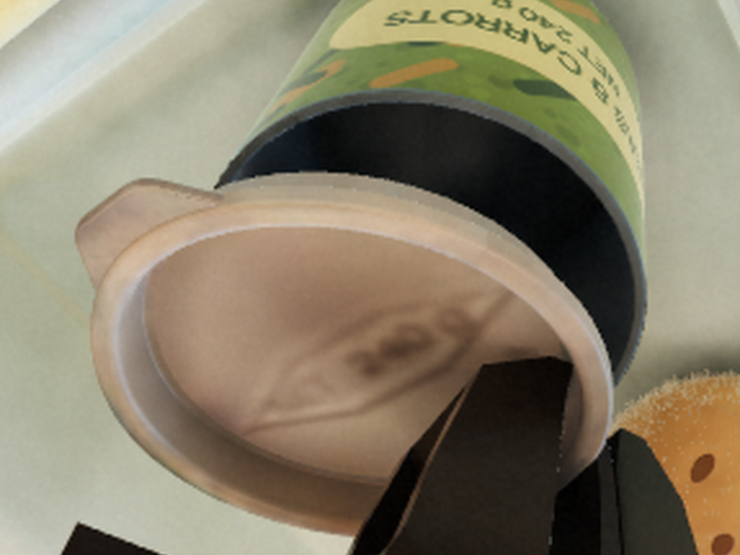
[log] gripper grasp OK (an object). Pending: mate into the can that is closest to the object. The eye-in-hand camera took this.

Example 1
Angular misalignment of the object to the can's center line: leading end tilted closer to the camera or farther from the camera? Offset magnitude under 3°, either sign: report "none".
Closer
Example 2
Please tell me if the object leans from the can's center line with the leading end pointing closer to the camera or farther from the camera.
Closer
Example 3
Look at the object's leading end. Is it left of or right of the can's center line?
Left
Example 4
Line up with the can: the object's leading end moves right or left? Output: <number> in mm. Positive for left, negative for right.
-5.4
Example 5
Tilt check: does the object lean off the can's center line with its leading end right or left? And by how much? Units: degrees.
6° left
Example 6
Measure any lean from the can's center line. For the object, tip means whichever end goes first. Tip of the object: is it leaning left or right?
Left.
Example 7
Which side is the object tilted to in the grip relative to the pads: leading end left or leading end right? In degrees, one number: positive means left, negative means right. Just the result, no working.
+5
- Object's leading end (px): (358, 350)
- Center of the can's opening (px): (415, 303)
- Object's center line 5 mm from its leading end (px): (353, 379)
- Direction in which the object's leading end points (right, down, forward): [0.10, -0.75, 0.66]
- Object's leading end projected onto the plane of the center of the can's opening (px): (377, 294)
